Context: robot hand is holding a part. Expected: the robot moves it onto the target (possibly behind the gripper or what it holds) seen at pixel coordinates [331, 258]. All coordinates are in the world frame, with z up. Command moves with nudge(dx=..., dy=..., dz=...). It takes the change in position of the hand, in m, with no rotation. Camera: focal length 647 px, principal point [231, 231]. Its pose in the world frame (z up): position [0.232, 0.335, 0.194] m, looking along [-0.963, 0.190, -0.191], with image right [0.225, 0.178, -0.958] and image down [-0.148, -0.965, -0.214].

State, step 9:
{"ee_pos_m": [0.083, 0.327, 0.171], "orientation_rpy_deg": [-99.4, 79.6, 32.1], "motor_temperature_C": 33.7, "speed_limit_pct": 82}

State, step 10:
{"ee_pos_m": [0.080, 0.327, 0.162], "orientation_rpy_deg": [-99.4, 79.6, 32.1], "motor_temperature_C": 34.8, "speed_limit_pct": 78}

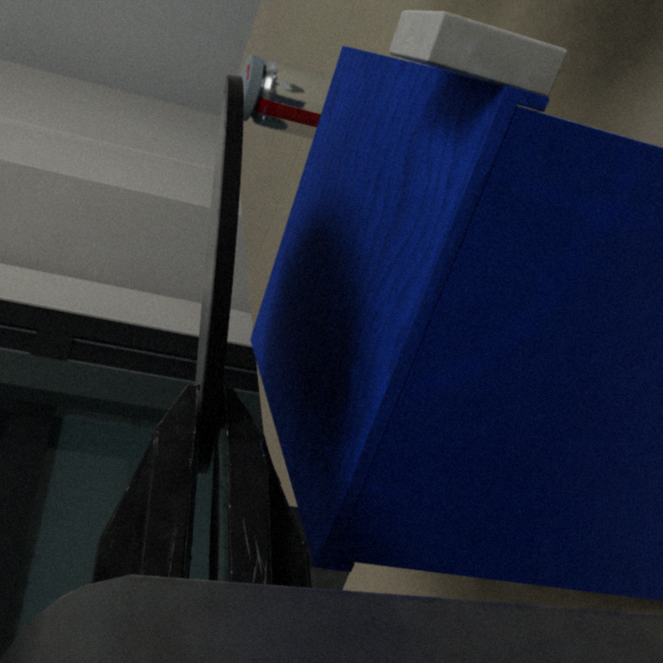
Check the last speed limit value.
78%

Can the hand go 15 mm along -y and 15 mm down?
nudge(dx=0.000, dy=-0.015, dz=-0.015)

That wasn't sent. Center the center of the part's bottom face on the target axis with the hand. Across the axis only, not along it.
nudge(dx=-0.019, dy=0.013, dz=0.000)

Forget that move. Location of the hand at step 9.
[0.083, 0.327, 0.171]

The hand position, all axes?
[0.080, 0.327, 0.162]
